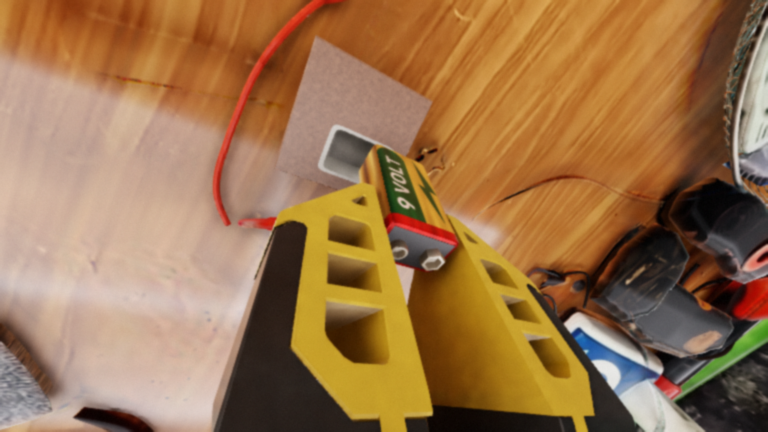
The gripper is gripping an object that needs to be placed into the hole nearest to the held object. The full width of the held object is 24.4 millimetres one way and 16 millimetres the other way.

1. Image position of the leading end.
(391, 169)
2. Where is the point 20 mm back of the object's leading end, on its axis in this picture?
(399, 198)
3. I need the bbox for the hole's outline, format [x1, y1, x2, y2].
[321, 127, 390, 186]
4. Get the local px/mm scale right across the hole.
2.0
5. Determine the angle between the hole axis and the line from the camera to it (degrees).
17.9°
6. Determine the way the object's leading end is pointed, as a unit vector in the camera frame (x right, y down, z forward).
[-0.13, -0.65, 0.75]
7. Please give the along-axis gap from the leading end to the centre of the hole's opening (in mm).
24.4 mm
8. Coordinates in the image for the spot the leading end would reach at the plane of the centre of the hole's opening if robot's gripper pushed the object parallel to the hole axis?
(377, 154)
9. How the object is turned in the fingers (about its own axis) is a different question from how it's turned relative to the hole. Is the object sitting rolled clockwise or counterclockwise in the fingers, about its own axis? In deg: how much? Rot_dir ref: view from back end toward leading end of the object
clockwise, 1.6°
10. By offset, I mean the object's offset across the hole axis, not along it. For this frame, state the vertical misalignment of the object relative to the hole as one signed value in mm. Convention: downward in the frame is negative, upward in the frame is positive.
+1.5 mm
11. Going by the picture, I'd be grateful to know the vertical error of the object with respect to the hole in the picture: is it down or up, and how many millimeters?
Up, 1.5 mm
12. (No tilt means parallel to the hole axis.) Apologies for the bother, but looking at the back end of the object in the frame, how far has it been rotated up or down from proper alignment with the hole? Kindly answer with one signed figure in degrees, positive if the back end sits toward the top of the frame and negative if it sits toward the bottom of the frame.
-13.4°
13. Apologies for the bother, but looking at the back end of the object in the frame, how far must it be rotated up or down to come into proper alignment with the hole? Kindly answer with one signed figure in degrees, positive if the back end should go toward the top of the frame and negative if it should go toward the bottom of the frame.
+13.4°
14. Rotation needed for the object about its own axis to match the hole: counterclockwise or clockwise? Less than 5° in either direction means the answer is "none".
none
